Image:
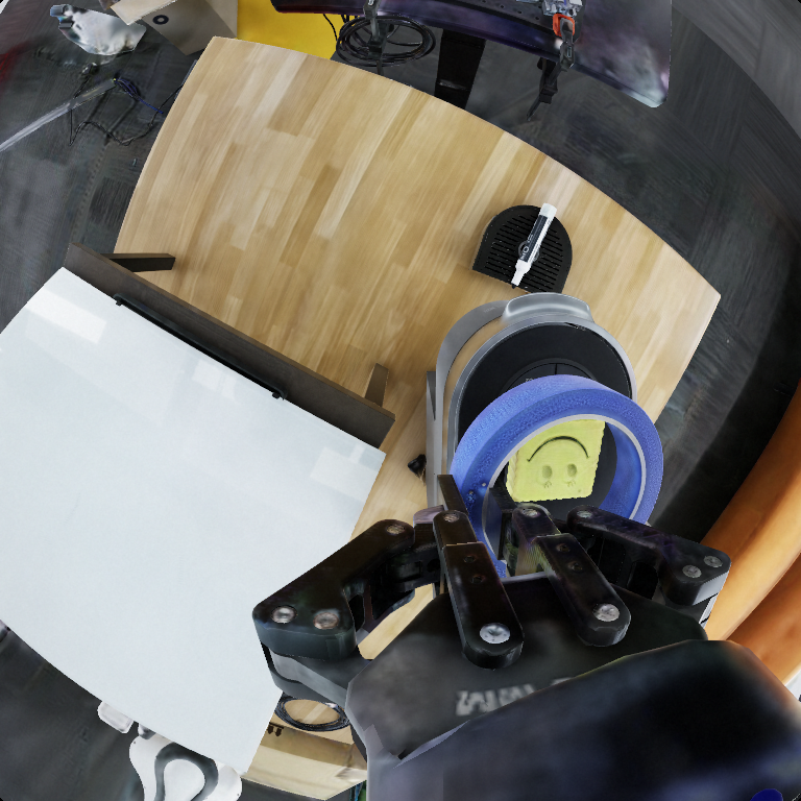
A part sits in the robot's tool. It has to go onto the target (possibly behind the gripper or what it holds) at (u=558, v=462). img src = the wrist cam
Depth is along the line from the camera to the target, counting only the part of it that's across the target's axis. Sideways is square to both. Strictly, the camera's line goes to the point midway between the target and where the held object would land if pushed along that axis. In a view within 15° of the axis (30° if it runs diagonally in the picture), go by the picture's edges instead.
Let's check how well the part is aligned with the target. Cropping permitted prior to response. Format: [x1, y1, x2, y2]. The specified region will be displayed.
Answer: [370, 320, 680, 630]
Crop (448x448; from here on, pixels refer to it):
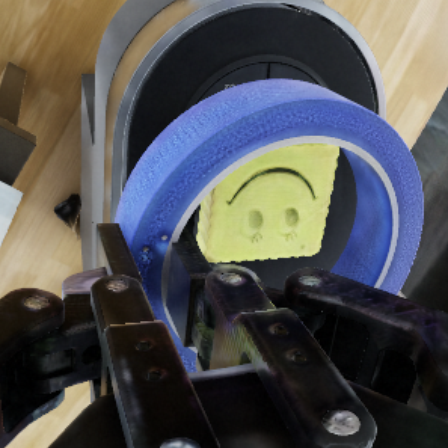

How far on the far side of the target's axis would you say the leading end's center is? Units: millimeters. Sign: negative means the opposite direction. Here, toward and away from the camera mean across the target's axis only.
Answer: -10.6

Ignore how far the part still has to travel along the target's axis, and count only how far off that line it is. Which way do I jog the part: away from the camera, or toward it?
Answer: away
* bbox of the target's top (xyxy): [202, 141, 342, 265]

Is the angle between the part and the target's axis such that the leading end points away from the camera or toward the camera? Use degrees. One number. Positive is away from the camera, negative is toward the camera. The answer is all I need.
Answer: 0

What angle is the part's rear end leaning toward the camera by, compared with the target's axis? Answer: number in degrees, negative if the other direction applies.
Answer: 0

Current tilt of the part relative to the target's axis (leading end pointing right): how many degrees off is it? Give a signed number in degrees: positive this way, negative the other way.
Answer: -4

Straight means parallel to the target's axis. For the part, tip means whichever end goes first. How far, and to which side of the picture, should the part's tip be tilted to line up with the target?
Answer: 4° to the right

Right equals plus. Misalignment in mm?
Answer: -8.1 mm

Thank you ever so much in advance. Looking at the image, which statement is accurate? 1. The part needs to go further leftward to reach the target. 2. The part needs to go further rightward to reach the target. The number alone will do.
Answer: 2
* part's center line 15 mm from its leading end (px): (277, 249)
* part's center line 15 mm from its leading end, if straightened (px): (275, 251)
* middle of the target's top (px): (272, 205)
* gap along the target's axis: 22.1 mm
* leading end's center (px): (261, 228)
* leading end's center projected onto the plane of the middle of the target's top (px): (242, 199)
